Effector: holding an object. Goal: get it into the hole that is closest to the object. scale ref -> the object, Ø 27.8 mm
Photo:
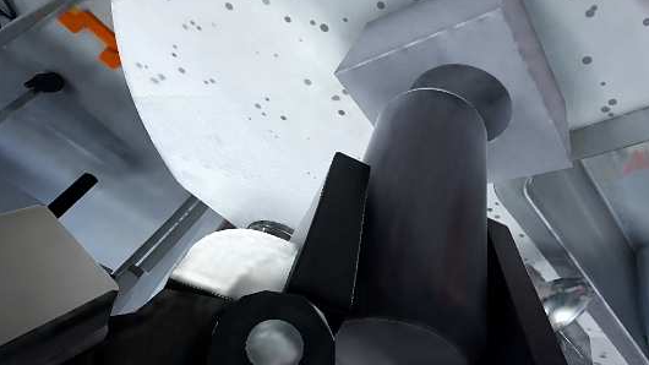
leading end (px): (432, 125)
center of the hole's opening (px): (459, 108)
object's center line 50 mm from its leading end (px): (396, 325)
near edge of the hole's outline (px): (470, 65)
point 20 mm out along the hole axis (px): (448, 157)
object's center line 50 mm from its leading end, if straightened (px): (376, 330)
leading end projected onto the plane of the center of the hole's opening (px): (441, 92)
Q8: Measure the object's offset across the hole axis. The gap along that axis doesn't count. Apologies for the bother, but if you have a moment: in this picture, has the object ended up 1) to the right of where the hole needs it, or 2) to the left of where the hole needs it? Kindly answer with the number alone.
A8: 2
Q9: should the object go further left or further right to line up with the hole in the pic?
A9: further right
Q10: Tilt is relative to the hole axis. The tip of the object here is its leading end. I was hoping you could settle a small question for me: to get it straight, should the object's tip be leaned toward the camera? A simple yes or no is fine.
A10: Yes
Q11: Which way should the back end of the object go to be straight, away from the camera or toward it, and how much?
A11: Away from the camera, 4 degrees.
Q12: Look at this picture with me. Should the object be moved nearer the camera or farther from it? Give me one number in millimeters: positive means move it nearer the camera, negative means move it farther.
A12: -4.3 mm
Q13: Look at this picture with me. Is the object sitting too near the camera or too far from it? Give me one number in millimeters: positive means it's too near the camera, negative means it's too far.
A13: +4.3 mm
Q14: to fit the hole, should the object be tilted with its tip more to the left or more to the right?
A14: right
